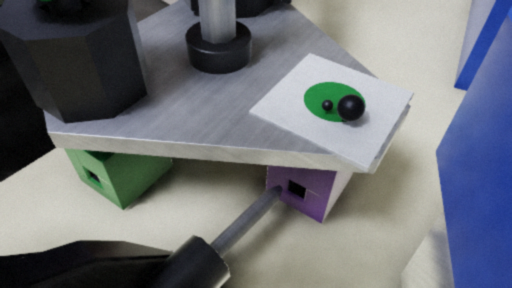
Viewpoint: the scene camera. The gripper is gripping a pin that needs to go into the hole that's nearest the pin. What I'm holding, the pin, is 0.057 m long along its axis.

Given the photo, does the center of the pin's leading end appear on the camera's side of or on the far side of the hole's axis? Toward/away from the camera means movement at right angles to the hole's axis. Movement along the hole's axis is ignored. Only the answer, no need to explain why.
Camera's side
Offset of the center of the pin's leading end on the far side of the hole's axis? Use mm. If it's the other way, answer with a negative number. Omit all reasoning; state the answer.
-2.0
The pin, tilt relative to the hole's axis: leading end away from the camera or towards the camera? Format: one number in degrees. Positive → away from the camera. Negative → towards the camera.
-6.3
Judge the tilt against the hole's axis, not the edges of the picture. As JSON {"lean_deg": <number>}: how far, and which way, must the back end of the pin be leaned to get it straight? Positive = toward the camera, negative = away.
{"lean_deg": 6.3}
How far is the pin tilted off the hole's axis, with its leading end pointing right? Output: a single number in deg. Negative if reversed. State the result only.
6.5
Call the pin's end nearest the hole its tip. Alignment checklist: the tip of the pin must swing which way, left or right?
left
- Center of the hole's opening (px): [295, 190]
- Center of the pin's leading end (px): [280, 187]
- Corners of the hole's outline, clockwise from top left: [288, 179], [305, 188], [303, 200], [286, 191]
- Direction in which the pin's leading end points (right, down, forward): [0.68, -0.58, 0.46]
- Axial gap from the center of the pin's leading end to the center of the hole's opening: 3.8 mm
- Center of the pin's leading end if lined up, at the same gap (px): [289, 198]
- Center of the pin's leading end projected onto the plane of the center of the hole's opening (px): [287, 179]
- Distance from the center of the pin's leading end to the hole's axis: 4.7 mm
